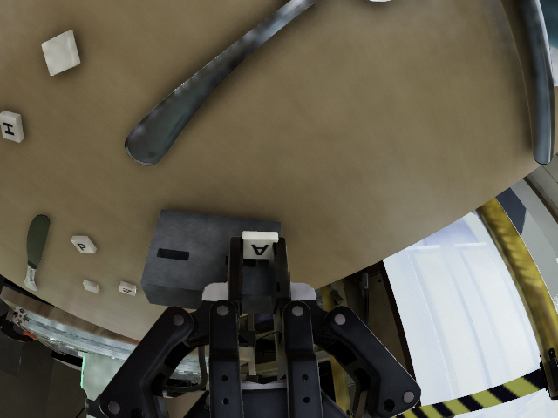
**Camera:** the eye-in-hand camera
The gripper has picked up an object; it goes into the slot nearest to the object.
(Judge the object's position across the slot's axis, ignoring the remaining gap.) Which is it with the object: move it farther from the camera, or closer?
Move it closer to the camera, 2.7 mm.
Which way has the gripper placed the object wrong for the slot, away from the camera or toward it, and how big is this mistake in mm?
Away from the camera, 2.7 mm.
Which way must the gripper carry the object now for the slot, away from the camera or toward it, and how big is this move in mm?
Toward the camera, 2.7 mm.
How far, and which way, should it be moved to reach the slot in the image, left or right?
8.8 mm left
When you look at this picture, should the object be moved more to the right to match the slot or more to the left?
left
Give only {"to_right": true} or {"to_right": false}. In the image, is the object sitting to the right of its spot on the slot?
{"to_right": true}
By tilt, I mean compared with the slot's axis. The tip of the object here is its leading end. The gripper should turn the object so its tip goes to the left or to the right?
So the tip goes to the left.
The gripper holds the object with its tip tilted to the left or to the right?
The tip is tilted to the right.
